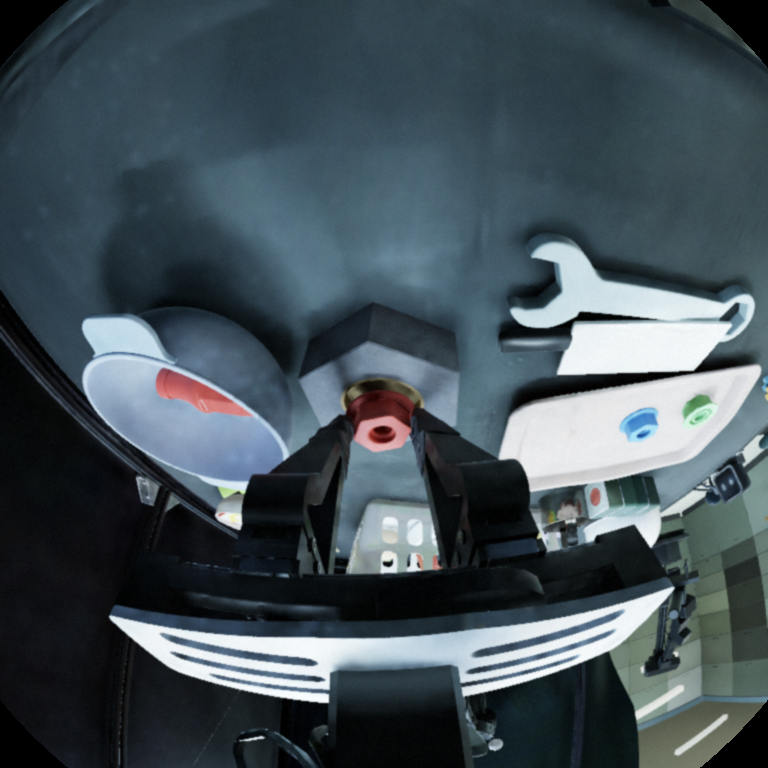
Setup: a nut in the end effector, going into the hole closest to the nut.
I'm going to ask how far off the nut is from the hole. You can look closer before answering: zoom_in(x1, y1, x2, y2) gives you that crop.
zoom_in(300, 340, 440, 480)
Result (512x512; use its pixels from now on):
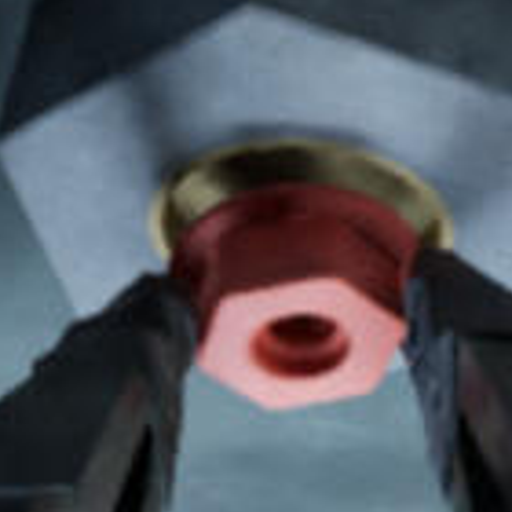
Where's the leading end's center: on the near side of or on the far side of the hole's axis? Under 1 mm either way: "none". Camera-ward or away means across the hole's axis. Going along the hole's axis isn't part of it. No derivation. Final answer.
none
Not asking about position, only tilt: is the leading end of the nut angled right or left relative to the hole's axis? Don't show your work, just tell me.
Left
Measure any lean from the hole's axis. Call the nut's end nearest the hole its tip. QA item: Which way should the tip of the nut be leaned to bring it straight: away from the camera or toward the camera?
The tip should be leaned 9° toward the camera.
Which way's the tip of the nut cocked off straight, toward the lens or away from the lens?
Away
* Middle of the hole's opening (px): (300, 237)
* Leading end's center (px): (296, 274)
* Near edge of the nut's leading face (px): (301, 178)
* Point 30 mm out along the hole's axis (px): (285, 435)
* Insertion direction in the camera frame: [0.06, -0.78, 0.63]
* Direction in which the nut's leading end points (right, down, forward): [-0.05, -0.67, 0.74]
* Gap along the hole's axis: 5.8 mm
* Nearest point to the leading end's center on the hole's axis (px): (297, 273)
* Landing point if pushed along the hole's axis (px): (299, 238)
